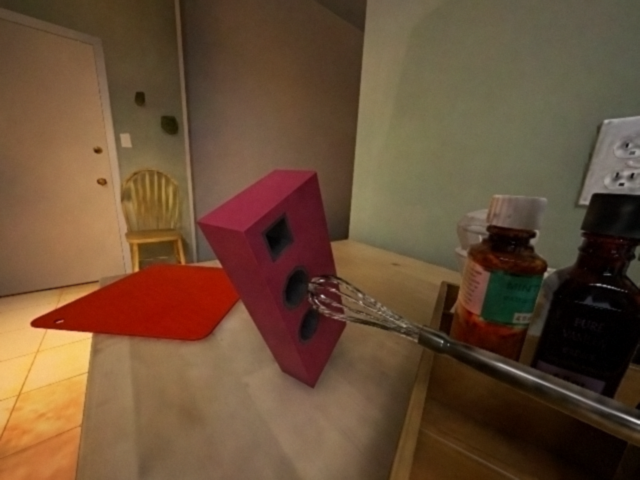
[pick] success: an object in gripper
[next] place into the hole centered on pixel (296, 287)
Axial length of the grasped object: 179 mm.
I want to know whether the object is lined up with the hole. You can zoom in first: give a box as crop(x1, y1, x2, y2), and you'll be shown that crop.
crop(240, 180, 480, 420)
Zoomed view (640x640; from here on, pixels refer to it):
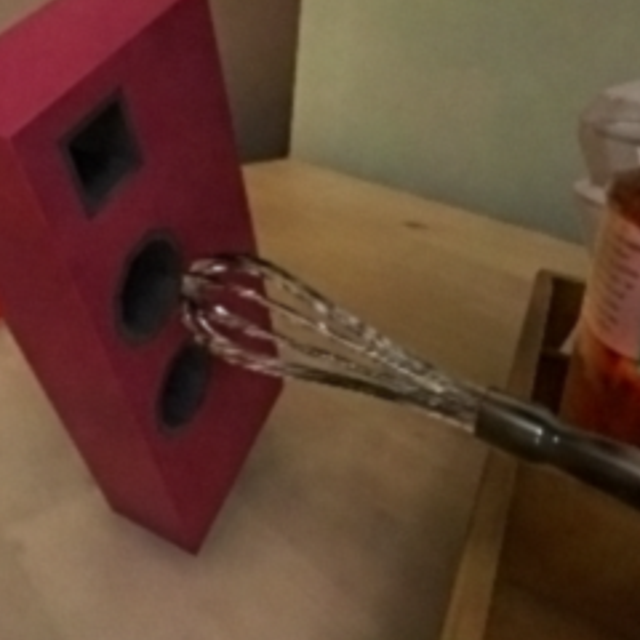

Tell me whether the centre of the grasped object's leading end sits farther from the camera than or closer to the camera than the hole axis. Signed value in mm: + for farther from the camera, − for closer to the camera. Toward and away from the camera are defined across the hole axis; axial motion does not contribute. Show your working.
Leading end at [186, 283], hole at [151, 287]
Gap along the axis ≈ 15.7 mm
Pushed straight in, it lands at [122, 263]
Its miss has a component of 34.5 px closer to the camera
Scale that way ≈ 2.58 px/mm
Offset = 34.5 / 2.58 = 13.4 mm
Final answer: -13.4

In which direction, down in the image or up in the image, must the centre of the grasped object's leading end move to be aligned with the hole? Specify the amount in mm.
2.8 mm down

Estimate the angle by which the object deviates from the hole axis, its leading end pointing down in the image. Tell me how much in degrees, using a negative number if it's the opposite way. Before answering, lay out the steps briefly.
Leading end at [186, 283]
50 mm back along its center line: [447, 395]
If it were straight, that would be at [456, 369]
The difference has a component of 27.8 px down in the image
At about 6.7 px/mm, that's 27.8 / 6.7 = 4.1 mm
Its back end leans asin(4.1 / 50) = 5° that way, so its leading end points up in the image
Final answer: -5

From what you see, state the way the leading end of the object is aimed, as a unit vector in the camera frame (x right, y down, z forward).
[-0.81, -0.24, 0.53]
